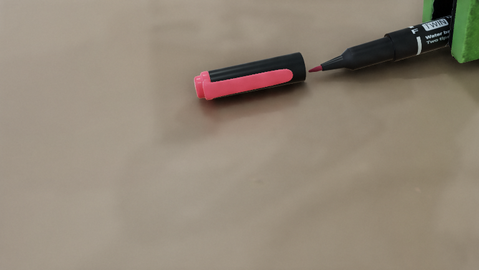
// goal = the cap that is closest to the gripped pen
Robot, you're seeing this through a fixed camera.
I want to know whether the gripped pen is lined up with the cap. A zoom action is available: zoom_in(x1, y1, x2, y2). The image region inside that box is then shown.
zoom_in(290, 20, 390, 120)
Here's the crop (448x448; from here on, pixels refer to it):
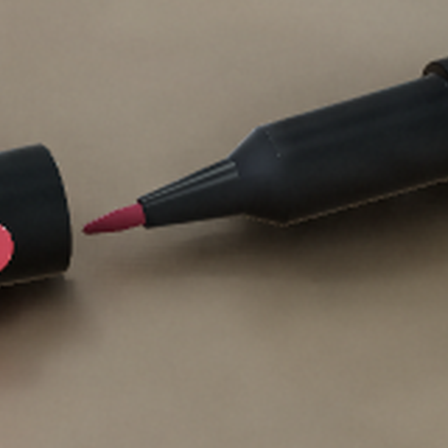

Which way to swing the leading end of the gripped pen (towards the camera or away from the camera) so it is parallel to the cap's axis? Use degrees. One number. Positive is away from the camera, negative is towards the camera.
-3

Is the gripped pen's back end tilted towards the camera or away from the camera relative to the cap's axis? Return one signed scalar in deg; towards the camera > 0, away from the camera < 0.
+3

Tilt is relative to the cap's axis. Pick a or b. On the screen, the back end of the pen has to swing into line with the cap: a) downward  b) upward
a

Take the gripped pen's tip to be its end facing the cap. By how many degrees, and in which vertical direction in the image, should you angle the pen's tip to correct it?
5° up

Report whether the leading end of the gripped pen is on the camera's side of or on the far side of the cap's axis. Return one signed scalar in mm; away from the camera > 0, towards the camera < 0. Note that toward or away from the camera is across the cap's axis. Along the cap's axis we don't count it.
+1.3
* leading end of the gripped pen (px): (82, 230)
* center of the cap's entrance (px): (52, 208)
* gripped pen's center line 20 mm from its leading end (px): (312, 163)
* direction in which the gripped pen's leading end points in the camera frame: [-0.96, 0.28, -0.03]
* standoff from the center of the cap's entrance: 2.4 mm
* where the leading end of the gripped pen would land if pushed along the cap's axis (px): (54, 236)
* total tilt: 6°
